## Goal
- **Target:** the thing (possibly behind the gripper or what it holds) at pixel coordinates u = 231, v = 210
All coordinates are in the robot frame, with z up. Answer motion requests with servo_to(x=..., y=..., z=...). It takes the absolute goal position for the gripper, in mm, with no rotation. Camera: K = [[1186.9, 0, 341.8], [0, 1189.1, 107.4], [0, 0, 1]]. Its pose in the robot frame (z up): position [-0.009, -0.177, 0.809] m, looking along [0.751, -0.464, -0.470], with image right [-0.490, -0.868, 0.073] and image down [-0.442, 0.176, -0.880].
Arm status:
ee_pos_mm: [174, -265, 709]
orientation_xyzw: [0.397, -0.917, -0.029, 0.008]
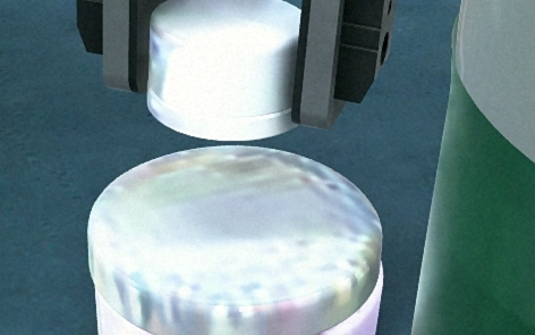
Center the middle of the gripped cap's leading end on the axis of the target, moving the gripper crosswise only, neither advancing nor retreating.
servo_to(x=177, y=-268, z=709)
